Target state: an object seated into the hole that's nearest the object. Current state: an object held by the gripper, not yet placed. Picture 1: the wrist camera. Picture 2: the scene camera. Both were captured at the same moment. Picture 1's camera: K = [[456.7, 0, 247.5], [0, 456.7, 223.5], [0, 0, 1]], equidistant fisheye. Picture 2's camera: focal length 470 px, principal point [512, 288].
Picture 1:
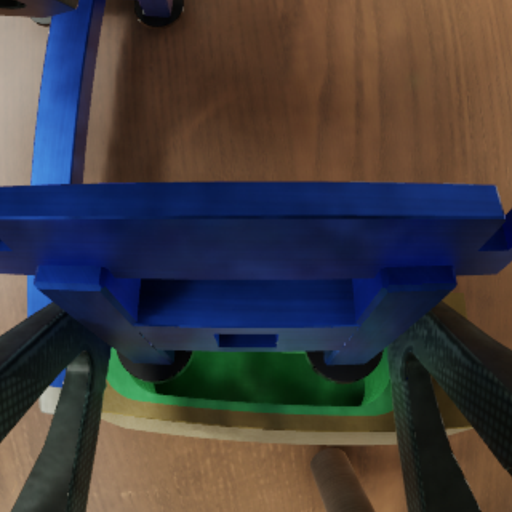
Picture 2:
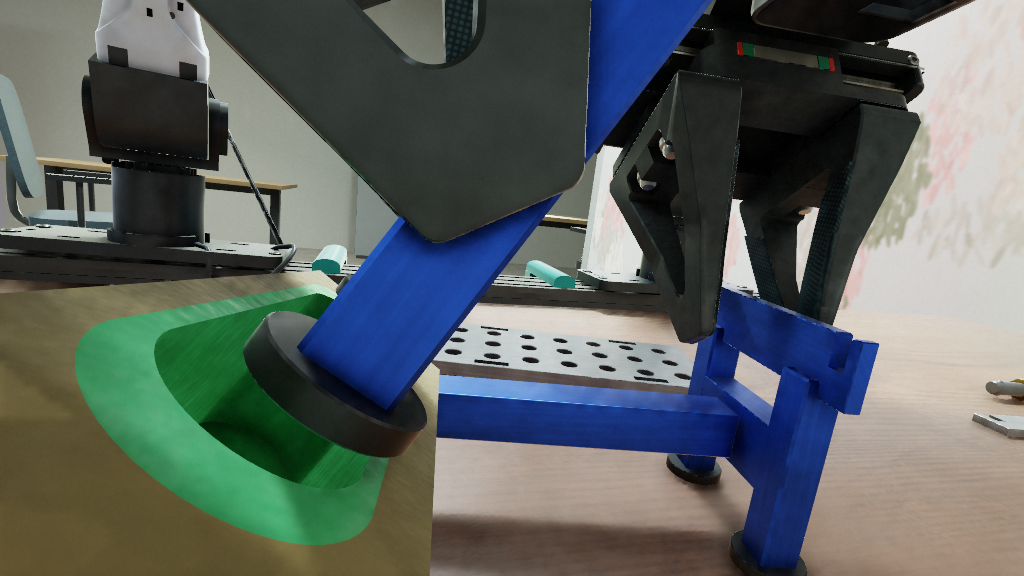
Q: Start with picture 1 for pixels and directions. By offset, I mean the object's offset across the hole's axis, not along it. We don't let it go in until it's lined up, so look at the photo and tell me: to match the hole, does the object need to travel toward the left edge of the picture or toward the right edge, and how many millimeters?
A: Toward the right edge, 2.2 mm
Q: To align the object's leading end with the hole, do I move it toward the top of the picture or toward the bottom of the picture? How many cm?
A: down, 0.27 cm
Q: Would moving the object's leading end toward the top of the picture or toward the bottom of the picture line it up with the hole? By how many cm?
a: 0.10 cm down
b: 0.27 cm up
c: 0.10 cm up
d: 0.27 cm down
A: d
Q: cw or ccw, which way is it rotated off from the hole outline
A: ccw
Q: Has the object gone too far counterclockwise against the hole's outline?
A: Yes
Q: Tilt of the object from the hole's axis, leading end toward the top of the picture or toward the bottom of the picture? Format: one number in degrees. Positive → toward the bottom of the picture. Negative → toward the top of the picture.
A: -4
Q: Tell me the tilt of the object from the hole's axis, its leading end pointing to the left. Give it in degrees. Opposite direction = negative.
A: 1
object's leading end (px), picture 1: [249, 347]
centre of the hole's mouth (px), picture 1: [257, 359]
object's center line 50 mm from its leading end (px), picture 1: [245, 287]
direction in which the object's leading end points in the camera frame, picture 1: [0.02, 0.46, 0.89]
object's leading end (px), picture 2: [361, 344]
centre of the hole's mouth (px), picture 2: [331, 354]
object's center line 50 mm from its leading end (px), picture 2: [540, 116]
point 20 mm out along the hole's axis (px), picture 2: [412, 263]
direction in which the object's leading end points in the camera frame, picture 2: [-0.61, 0.79, -0.03]
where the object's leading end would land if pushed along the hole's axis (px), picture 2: [346, 360]
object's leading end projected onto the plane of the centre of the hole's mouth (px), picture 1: [249, 350]
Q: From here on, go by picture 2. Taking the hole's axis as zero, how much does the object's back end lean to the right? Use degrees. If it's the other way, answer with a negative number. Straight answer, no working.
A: -4
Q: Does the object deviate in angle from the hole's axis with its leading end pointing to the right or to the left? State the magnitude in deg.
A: right, 4°
